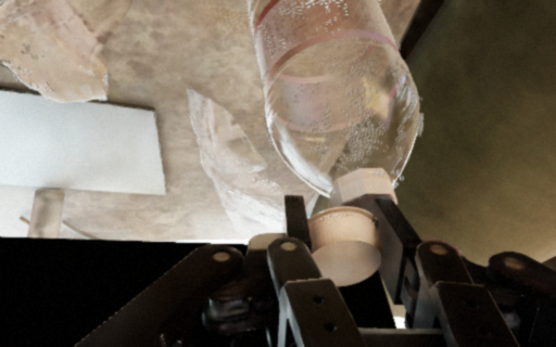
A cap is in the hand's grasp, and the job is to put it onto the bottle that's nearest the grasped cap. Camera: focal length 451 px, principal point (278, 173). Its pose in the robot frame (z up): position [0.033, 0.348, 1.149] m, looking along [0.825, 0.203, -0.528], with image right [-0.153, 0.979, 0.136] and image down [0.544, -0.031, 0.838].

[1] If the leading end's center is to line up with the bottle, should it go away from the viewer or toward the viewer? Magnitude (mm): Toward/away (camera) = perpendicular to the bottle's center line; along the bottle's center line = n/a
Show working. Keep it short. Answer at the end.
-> Leading end at (338, 234), bottle at (365, 209)
Gap along the axis ≈ 9.9 mm
Pushed straight on, it lands at (332, 210)
Its miss has a component of 6.1 px toward the viewer
Scale that way ≈ 1.14 px/mm
Offset = 6.1 / 1.14 = 5.4 mm
=> 5.4 mm away
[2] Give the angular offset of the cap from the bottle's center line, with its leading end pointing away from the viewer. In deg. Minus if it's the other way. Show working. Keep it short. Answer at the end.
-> If it were straight, the cap would be seen about 67° from end-on
It's seen about 51° from end-on
Its tail end leans 67 - 51 = 16° toward the viewer, so its leading end points away from the viewer
=> 16
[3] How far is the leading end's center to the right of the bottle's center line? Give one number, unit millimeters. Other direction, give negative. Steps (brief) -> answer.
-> Leading end at (338, 234), bottle at (365, 209)
Gap along the axis ≈ 9.9 mm
Pushed straight on, it lands at (332, 210)
Its miss has a component of 32.2 px to the left
Scale that way ≈ 2.64 px/mm
Offset = 32.2 / 2.64 = 12.2 mm
=> -12.2
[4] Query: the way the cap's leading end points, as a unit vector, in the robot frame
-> [0.26, 0.10, -0.96]
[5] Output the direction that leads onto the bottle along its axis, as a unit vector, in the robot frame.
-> [0.00, 0.00, -1.00]
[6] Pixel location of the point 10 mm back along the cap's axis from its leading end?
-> (343, 255)
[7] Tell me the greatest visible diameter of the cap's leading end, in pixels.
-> 83
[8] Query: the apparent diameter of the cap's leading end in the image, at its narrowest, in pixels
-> 52
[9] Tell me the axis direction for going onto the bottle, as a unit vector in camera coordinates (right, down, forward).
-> [-0.14, -0.84, 0.53]
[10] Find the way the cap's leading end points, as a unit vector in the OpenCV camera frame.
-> [-0.08, -0.67, 0.74]
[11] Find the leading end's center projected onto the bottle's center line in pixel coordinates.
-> (371, 232)
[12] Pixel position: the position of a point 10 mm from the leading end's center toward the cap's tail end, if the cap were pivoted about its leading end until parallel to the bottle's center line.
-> (343, 259)
